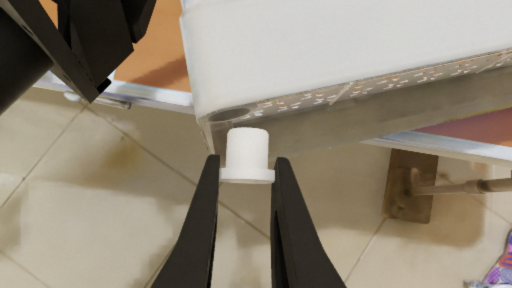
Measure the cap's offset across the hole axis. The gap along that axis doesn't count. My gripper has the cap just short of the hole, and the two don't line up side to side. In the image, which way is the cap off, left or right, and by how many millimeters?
Right, 4.7 mm
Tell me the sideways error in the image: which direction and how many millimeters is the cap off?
Right, 4.7 mm
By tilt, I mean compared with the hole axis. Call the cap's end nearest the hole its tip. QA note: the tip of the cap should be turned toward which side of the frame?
Left
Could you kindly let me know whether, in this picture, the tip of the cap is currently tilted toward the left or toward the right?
The tip is tilted toward the right.
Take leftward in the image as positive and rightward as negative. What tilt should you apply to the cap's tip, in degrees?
15°
